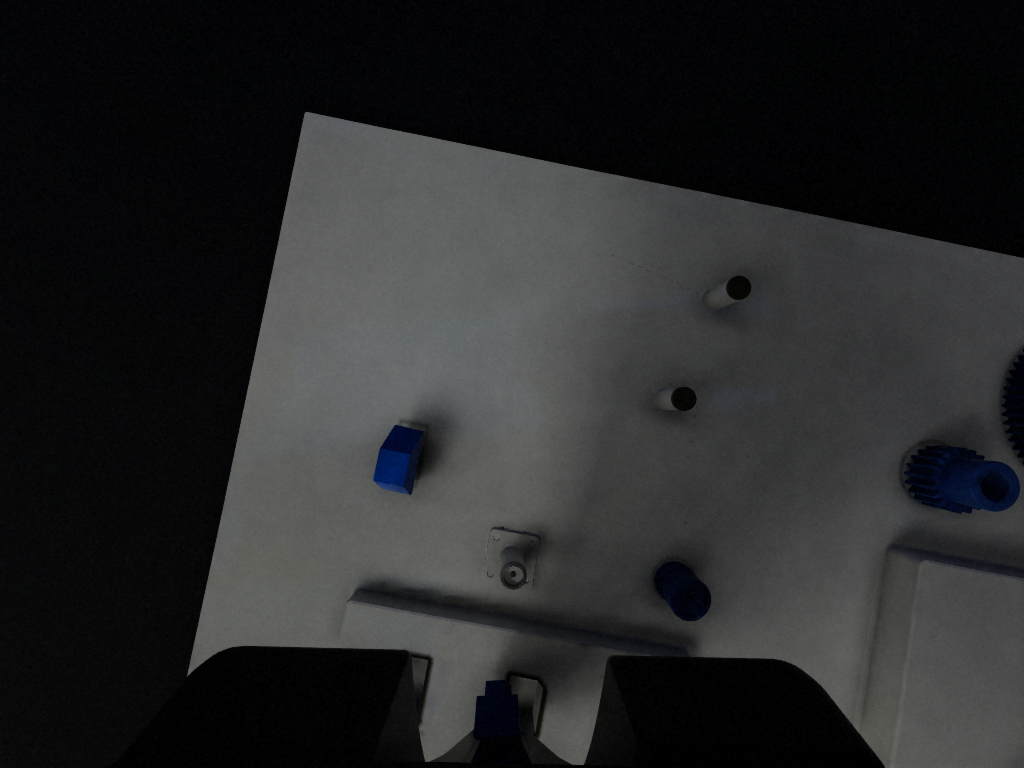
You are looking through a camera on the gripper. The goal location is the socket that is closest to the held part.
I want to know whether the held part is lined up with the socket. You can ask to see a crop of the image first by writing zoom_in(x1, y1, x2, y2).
zoom_in(430, 598, 600, 768)
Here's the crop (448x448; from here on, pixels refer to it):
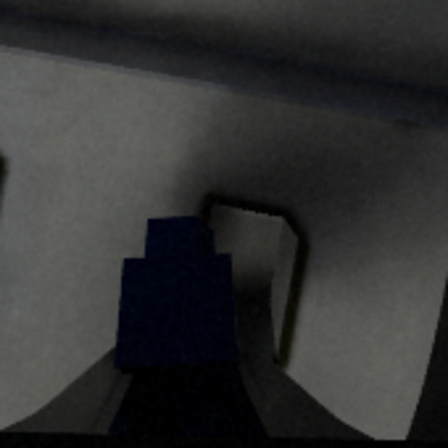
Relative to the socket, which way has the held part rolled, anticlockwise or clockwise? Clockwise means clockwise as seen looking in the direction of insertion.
Anticlockwise
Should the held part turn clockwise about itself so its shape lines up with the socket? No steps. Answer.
Yes
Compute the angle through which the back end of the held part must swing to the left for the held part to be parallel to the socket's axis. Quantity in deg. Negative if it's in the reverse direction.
-0.5
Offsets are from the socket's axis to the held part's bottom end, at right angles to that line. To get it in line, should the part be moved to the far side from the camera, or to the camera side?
To the far side from the camera, 4.8 mm.
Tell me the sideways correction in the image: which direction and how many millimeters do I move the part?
Right, 7.2 mm
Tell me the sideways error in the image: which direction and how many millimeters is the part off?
Left, 7.2 mm
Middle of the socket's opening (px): (243, 293)
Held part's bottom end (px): (184, 286)
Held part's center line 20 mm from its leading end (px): (182, 424)
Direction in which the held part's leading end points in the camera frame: [-0.02, 0.02, 1.00]
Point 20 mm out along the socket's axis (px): (252, 424)
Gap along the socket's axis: 5.3 mm
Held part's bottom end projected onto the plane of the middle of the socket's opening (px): (184, 256)
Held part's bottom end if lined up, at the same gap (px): (246, 324)
